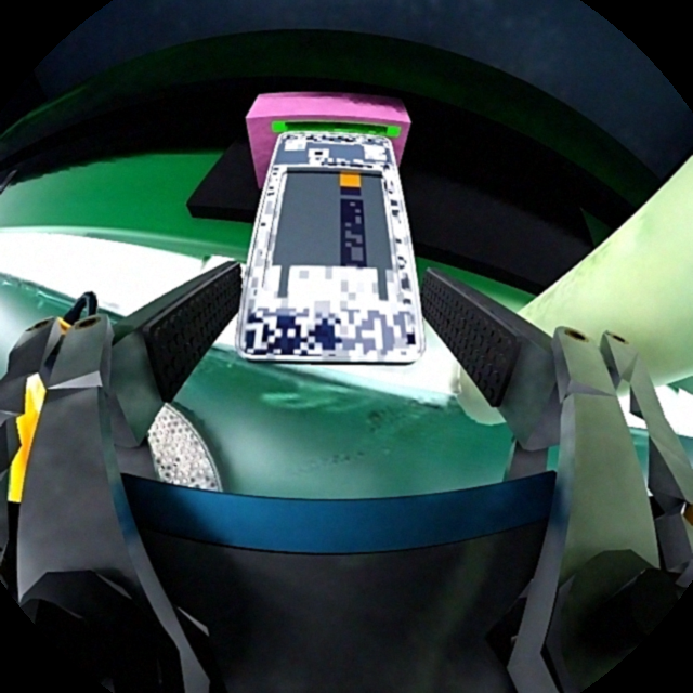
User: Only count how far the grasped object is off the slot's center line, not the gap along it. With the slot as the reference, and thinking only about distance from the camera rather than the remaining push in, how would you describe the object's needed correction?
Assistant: Further from the camera
